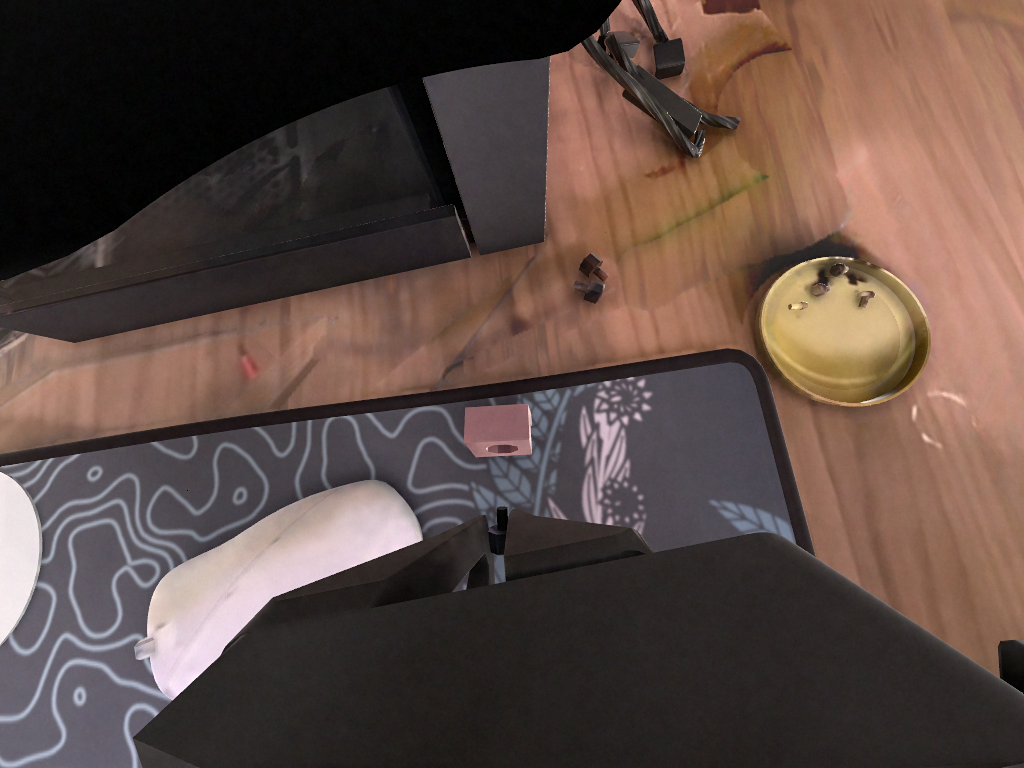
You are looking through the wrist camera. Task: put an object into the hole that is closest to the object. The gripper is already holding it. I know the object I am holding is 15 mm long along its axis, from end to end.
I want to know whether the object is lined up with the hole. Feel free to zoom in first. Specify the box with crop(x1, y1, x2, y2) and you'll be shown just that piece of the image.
crop(410, 400, 570, 560)
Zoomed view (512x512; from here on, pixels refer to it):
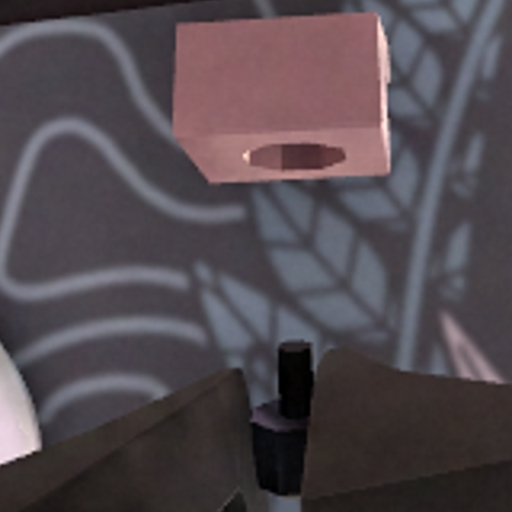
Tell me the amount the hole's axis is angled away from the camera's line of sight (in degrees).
74 degrees
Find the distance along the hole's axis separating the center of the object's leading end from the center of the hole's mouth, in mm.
18.5 mm
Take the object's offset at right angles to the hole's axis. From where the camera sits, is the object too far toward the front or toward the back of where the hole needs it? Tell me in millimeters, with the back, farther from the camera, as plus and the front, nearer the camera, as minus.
+7.8 mm
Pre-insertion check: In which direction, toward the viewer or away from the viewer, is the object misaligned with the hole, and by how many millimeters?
Away from the viewer, 7.8 mm
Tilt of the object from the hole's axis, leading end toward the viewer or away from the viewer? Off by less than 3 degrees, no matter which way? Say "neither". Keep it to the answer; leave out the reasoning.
toward
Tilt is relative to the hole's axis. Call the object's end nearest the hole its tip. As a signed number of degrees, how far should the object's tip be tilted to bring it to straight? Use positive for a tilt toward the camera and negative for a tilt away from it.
-23°
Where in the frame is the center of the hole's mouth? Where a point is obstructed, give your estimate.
(295,157)
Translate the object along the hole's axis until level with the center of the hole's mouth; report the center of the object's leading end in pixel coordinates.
(292,176)
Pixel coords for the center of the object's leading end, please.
(294,345)
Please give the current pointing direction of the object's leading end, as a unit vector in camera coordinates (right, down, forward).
[-0.04, -1.00, 0.07]
